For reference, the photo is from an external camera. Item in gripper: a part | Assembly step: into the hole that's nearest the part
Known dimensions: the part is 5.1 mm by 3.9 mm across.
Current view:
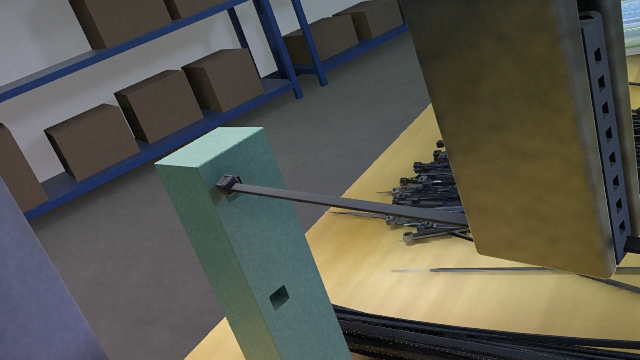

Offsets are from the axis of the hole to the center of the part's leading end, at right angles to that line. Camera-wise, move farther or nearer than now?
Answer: Farther

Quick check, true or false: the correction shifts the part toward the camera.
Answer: False

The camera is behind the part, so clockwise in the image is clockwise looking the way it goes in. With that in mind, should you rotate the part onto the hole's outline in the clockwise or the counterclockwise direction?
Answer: Rotate it in the clockwise direction.

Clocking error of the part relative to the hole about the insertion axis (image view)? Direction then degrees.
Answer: CCW 16.1 deg

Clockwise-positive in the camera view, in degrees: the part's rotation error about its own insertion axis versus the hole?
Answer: -16.1°

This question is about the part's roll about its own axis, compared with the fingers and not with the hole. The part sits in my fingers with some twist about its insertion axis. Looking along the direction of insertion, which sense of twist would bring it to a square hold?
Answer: Clockwise

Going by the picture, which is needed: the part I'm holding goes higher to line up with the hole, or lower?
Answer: lower

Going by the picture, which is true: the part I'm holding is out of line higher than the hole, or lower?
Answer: higher

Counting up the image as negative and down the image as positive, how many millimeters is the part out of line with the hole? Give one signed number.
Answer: -1.2 mm
